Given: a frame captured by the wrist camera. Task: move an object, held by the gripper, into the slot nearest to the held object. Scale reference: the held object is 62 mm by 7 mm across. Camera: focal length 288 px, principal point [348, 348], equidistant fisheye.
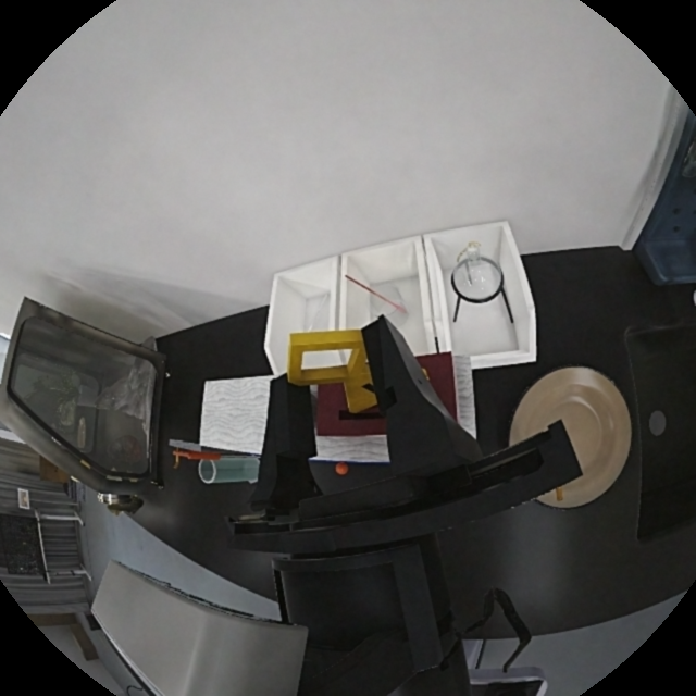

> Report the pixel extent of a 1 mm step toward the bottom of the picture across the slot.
1.4
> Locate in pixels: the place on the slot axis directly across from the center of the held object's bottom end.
[375, 412]
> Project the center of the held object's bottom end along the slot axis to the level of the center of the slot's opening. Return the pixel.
[391, 394]
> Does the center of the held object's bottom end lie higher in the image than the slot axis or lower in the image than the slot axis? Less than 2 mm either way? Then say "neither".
Higher
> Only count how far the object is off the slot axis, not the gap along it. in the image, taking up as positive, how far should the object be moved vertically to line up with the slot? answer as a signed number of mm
-16 mm
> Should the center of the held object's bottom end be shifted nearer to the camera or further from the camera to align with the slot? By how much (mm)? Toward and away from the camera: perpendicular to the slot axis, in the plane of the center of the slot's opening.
Further, 4 mm
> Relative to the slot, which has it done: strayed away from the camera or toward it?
toward
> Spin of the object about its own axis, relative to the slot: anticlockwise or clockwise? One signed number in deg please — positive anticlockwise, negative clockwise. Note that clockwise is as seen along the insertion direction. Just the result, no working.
+17.2
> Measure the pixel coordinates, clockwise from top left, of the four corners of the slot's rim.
[338, 410], [420, 404], [421, 415], [338, 420]
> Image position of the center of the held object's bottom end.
[389, 393]
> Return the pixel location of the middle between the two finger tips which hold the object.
[332, 359]
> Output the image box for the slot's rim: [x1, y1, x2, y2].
[338, 404, 421, 420]
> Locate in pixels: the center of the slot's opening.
[377, 413]
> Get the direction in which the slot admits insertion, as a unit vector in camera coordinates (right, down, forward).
[0.42, 0.30, 0.86]
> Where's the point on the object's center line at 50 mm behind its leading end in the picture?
[350, 372]
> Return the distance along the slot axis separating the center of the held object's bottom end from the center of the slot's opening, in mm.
5 mm
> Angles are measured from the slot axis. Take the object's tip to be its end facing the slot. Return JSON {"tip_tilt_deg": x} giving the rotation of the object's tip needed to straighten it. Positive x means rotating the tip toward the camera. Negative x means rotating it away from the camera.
{"tip_tilt_deg": -10.4}
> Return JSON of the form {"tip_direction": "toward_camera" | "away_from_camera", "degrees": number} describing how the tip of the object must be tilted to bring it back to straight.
{"tip_direction": "away_from_camera", "degrees": 10.4}
